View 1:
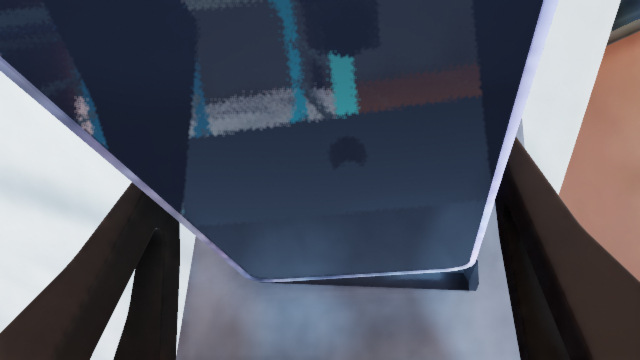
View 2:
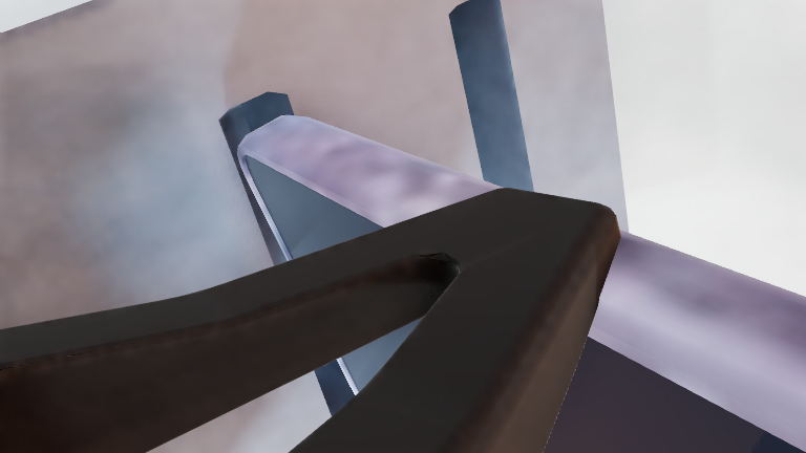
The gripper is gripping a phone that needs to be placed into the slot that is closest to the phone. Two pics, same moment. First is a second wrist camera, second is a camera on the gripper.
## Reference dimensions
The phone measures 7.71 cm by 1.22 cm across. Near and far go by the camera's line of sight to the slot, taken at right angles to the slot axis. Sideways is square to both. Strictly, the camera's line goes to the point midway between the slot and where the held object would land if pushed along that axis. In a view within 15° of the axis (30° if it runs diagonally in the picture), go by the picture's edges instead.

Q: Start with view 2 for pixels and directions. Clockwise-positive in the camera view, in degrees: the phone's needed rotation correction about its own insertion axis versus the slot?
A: 4.9°
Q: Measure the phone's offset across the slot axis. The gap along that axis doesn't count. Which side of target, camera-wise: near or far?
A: Near.
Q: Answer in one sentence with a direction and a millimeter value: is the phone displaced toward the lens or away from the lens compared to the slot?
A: It is displaced 2.6 mm toward the lens.
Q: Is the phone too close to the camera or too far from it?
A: Too close
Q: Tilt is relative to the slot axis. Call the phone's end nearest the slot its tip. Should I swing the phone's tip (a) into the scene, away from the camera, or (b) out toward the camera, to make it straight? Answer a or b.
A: b
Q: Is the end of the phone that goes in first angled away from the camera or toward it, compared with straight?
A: away
